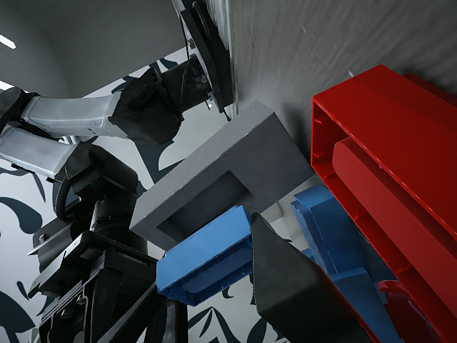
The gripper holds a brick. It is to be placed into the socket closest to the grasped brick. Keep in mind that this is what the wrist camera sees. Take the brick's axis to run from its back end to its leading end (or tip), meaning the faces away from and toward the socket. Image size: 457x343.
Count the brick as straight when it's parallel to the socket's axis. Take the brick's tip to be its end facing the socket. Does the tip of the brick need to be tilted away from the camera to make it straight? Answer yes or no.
yes
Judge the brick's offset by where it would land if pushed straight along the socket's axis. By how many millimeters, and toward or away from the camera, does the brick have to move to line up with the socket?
4.0 mm toward the camera.
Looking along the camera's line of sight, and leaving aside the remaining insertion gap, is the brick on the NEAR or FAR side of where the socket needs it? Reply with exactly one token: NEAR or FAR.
FAR
